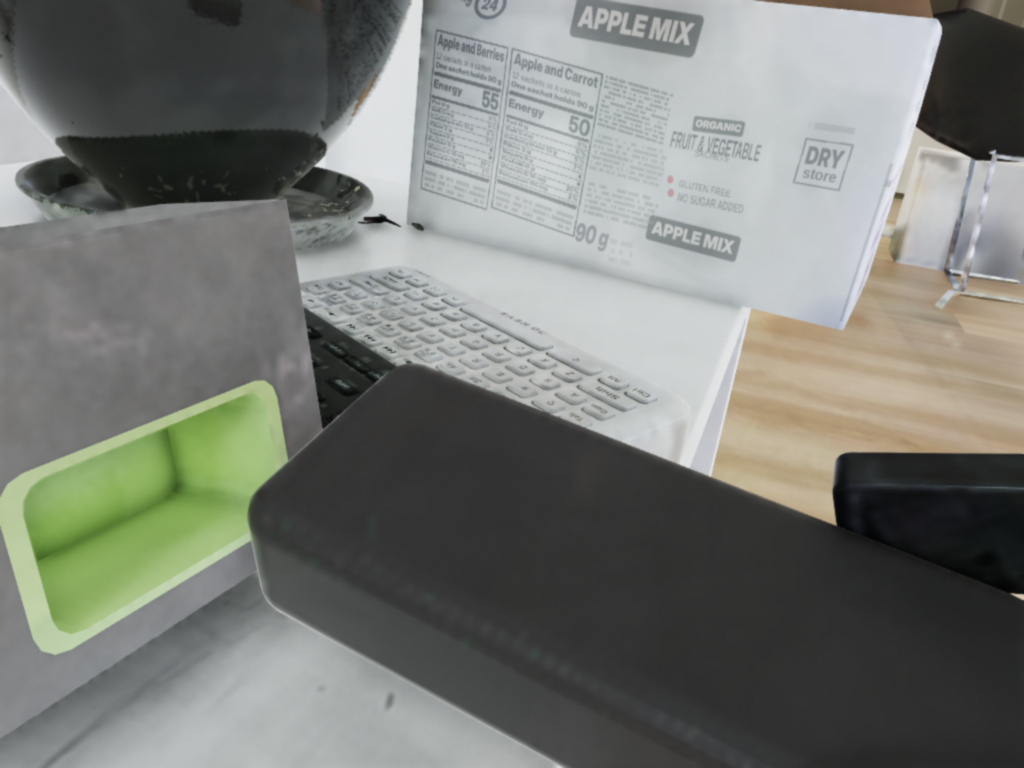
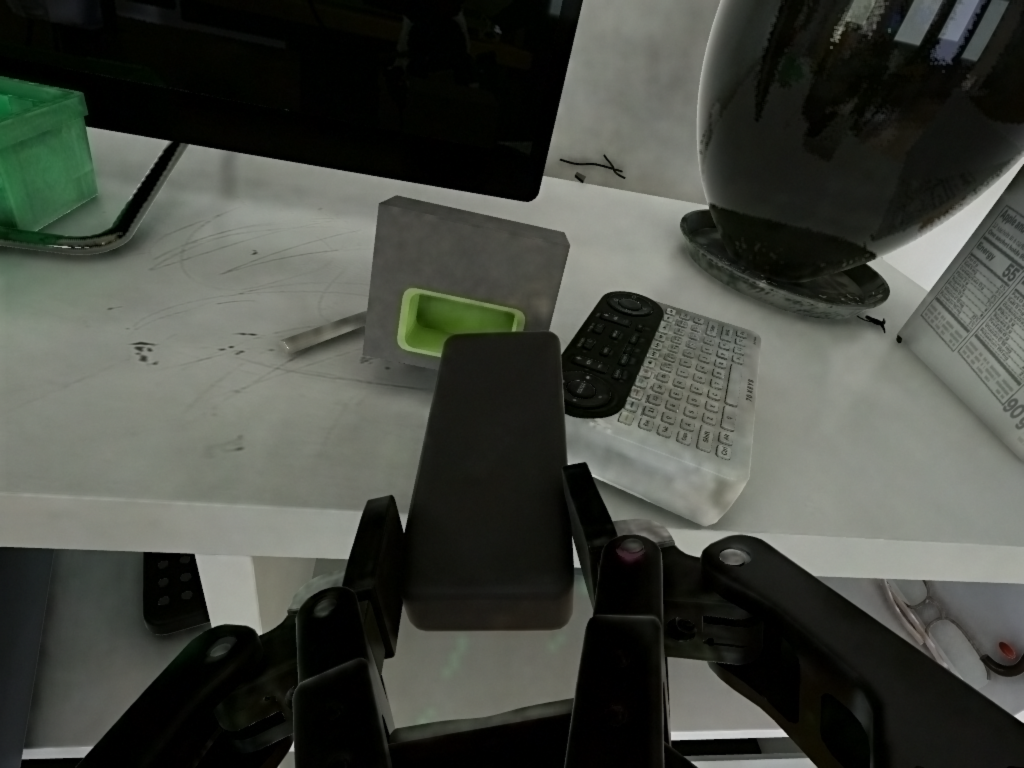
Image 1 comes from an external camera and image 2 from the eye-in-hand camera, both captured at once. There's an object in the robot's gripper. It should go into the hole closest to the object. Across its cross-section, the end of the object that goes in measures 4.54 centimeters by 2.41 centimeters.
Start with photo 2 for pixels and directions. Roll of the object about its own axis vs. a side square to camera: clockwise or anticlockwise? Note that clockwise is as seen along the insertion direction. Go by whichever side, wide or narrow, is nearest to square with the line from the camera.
Anticlockwise
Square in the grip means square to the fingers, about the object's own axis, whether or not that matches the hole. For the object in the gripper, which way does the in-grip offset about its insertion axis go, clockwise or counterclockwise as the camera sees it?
clockwise
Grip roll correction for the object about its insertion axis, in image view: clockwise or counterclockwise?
counterclockwise
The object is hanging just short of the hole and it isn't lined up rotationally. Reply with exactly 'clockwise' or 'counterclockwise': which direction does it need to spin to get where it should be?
clockwise
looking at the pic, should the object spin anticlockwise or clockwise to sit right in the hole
clockwise
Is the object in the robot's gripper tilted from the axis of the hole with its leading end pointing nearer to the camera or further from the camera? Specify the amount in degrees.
Nearer, 17°
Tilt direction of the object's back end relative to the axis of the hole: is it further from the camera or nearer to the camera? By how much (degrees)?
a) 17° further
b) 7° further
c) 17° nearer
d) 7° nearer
a
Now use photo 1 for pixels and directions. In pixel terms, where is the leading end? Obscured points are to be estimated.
(330, 467)
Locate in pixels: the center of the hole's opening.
(171, 501)
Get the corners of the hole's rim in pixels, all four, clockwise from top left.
(15, 488), (262, 387), (284, 511), (59, 645)
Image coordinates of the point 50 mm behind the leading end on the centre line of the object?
(594, 589)
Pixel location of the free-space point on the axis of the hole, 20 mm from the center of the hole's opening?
(260, 520)
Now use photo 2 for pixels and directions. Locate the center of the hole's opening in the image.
(460, 330)
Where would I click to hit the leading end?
(503, 352)
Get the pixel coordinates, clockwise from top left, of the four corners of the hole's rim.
(411, 291), (519, 313), (507, 366), (403, 346)
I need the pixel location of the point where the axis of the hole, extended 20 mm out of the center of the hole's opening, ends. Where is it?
(455, 346)
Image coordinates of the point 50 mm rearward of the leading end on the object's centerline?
(497, 443)
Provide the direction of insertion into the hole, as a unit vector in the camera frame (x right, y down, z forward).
[0.01, -0.41, 0.91]
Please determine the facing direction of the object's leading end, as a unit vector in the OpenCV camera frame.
[0.03, -0.66, 0.75]
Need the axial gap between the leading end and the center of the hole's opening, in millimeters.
17.1 mm
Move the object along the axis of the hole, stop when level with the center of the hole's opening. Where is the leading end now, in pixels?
(504, 338)
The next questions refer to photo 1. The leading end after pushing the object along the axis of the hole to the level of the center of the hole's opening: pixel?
(258, 455)
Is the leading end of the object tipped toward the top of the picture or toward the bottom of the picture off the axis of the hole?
Up
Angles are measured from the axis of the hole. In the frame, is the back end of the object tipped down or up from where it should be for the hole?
down
